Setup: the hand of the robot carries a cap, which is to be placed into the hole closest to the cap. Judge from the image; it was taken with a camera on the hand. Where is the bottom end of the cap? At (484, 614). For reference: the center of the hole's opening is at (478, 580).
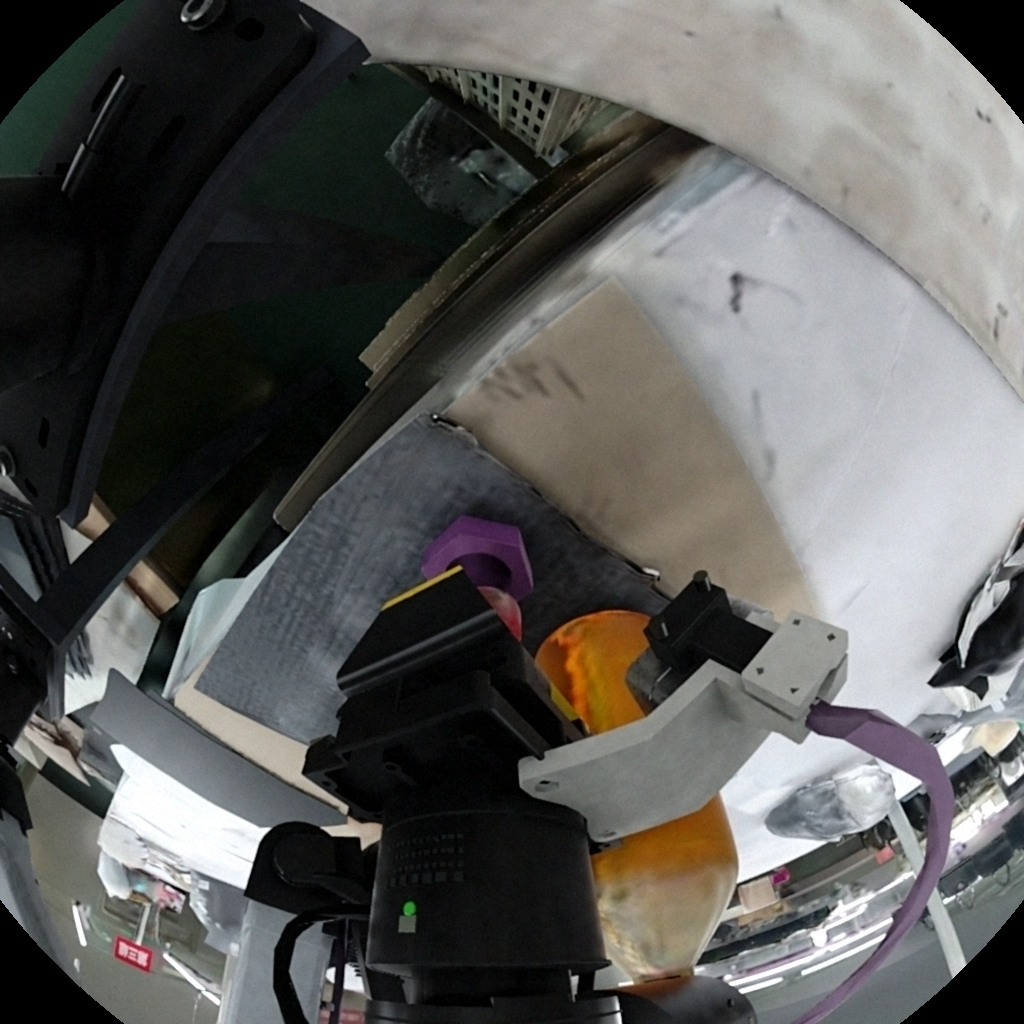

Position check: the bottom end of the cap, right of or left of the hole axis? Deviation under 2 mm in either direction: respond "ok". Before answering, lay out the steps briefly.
Leading end at (484, 614), hole at (478, 580)
Gap along the axis ≈ 24.7 mm
Pushed straight in, it lands at (485, 579)
Its miss has a component of 7.5 px right
Scale that way ≈ 2.01 px/mm
Offset = 7.5 / 2.01 = 3.7 mm
Final answer: Right
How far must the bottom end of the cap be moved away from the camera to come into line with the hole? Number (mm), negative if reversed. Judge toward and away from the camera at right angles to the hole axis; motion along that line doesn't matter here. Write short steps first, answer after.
Leading end at (484, 614), hole at (478, 580)
Gap along the axis ≈ 24.7 mm
Pushed straight in, it lands at (485, 579)
Its miss has a component of 0.9 px closer to the camera
Scale that way ≈ 1.55 px/mm
Offset = 0.9 / 1.55 = 0.6 mm
Final answer: +0.6
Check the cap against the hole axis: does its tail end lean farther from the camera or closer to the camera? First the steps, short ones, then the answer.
If it were straight, the cap would be seen about 44° from end-on
It's seen about 38° from end-on
Its tail end leans 44 - 38 = 6° closer to the camera, so its leading end points farther from the camera
Final answer: Closer
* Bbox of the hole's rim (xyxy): [444, 552, 512, 605]
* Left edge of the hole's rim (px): (443, 578)
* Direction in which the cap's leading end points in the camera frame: [-0.03, -0.42, 0.91]
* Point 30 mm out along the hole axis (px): (475, 622)
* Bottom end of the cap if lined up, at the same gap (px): (476, 614)
